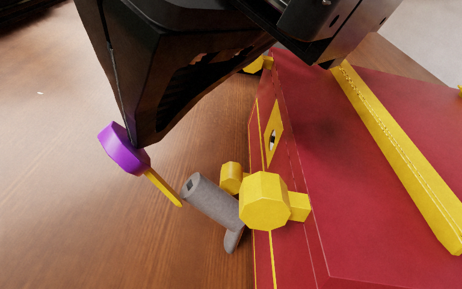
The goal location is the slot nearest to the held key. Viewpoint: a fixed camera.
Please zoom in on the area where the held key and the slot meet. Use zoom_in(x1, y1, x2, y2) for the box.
zoom_in(120, 160, 220, 260)
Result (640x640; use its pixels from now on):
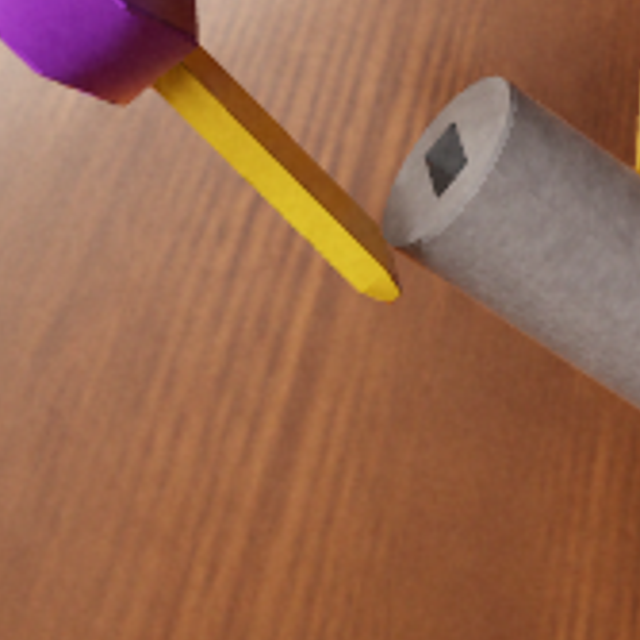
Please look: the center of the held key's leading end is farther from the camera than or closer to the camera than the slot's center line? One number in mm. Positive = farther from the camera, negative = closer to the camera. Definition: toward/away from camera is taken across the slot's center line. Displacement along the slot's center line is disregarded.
-7
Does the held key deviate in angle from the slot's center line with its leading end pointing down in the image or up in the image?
down
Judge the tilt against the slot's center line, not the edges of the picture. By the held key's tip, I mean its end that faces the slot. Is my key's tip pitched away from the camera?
Yes.
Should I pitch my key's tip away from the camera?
No.
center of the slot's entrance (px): (445, 159)
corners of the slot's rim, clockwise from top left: (453, 120), (468, 163), (436, 200), (424, 155)
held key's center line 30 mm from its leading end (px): (138, 26)
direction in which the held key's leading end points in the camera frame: [0.57, 0.72, 0.40]
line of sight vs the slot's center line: 69°
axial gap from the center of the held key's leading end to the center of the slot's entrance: 0 mm
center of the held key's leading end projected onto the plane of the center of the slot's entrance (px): (396, 284)
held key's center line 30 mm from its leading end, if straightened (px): (81, 80)
